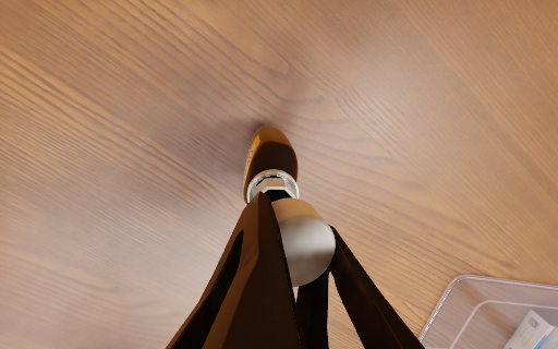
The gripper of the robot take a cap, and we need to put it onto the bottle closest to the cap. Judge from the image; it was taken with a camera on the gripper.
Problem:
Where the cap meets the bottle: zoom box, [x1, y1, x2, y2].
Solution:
[190, 140, 360, 310]
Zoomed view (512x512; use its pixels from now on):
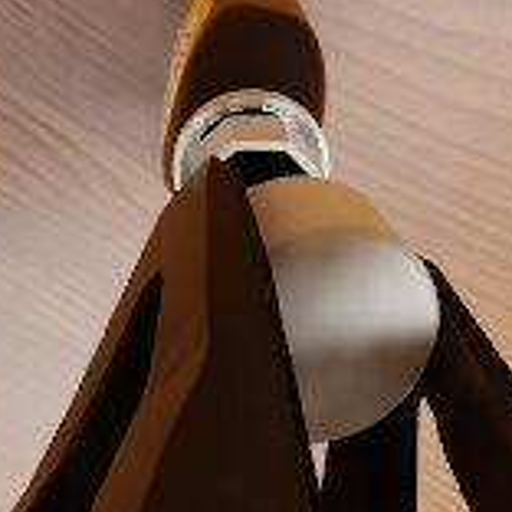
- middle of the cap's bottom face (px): (291, 278)
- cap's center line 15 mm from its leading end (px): (325, 340)
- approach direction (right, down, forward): [-0.10, -0.34, 0.93]
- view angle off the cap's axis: 32°
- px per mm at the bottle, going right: 5.8
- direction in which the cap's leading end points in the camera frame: [-0.24, -0.26, 0.93]
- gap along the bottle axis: 29 mm
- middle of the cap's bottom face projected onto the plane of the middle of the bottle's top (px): (269, 183)
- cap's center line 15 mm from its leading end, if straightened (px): (308, 349)
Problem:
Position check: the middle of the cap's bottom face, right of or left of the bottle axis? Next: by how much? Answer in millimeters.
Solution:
right, 3 mm
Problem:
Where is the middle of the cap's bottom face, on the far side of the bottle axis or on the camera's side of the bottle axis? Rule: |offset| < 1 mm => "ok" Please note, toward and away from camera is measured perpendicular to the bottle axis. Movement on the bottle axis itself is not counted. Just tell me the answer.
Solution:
camera's side
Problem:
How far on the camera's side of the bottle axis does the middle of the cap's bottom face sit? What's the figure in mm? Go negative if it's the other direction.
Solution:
3
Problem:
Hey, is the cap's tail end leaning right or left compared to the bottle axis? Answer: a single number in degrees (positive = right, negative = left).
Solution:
9
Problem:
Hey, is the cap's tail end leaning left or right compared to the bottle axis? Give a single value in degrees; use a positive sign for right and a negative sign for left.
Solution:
9
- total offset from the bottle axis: 4 mm
